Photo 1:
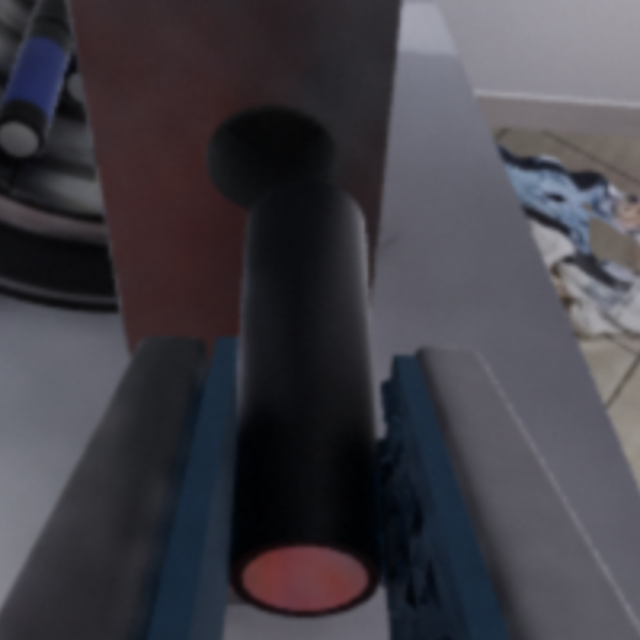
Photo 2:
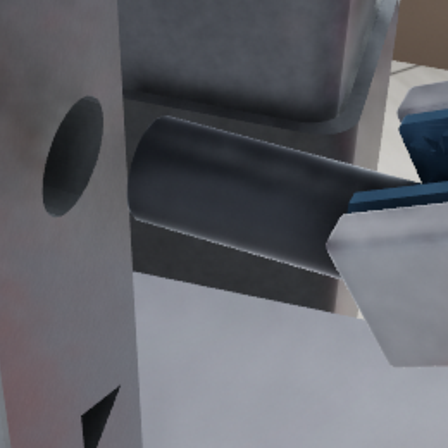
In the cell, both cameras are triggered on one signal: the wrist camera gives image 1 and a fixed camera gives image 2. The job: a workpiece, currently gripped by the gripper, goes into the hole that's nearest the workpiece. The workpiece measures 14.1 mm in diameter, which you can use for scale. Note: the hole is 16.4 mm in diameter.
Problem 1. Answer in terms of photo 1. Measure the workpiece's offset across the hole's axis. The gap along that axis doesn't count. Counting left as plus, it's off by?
-4.4 mm

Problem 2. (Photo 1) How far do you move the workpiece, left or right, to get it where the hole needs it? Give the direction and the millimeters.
4.4 mm left

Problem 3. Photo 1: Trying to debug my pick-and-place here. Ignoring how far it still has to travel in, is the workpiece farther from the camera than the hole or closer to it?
Farther

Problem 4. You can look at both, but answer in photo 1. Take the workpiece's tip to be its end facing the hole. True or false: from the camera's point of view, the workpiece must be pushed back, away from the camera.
False

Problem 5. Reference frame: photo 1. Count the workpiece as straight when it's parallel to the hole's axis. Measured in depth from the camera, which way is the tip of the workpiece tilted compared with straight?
Away from the camera

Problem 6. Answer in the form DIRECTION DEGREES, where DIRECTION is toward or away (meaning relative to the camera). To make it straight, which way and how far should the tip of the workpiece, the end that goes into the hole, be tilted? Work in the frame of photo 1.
toward 2

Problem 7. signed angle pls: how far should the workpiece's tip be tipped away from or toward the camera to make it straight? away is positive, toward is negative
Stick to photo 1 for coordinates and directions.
-2°
